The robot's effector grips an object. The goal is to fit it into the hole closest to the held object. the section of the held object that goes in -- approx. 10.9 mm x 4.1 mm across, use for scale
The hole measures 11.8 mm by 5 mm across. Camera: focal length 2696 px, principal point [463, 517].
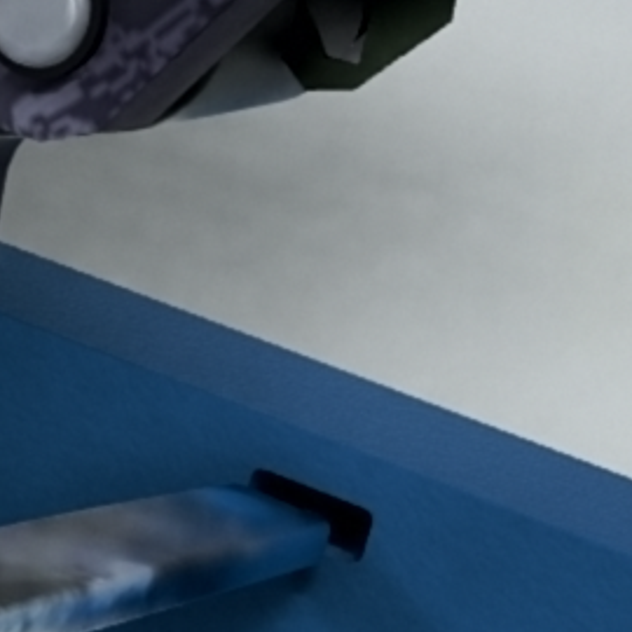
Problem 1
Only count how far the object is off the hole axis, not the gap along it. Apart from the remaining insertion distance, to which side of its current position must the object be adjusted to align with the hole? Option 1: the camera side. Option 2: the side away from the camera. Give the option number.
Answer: 1
